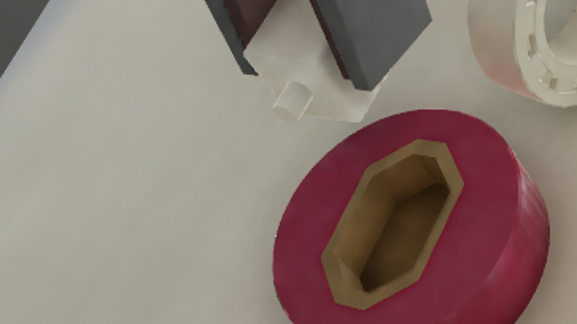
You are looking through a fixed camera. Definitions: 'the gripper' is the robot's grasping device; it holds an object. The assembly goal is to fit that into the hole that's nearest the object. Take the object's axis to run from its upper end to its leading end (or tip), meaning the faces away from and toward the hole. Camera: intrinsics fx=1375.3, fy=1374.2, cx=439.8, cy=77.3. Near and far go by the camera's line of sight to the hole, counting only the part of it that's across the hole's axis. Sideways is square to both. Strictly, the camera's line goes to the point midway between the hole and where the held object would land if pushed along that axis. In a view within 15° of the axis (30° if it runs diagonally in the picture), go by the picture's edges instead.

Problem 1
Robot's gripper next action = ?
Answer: Tilt the object's upper end 2.3° left, pivoting on its leading end. Move the object 10 mm left and 10 mm toward the camera. Then push it straight in.
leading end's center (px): (345, 82)
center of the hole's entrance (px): (391, 221)
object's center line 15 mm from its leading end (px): (306, 28)
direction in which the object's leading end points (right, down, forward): [0.40, 0.62, 0.67]
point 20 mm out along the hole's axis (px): (341, 163)
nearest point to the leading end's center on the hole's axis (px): (326, 146)
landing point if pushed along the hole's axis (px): (407, 159)
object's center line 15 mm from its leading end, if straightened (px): (304, 31)
